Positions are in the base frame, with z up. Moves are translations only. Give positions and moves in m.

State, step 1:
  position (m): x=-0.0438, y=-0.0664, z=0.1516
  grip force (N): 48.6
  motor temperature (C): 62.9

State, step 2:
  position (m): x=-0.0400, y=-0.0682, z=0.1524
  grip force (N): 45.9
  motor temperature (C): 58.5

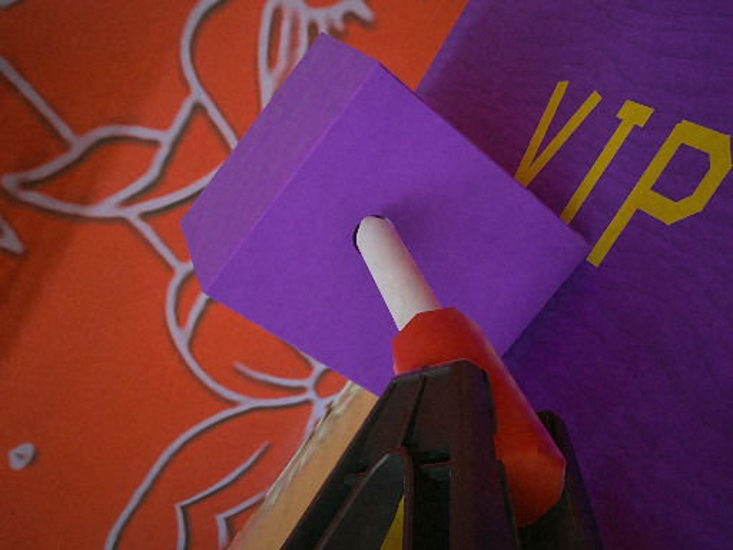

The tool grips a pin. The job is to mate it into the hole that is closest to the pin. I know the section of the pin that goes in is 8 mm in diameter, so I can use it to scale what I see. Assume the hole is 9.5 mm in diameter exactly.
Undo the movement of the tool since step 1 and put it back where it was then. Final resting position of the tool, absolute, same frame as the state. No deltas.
x=-0.0438, y=-0.0664, z=0.1516
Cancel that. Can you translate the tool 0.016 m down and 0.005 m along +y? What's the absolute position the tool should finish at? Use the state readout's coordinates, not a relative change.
x=-0.0400, y=-0.0632, z=0.1364
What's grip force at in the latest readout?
45.9 N
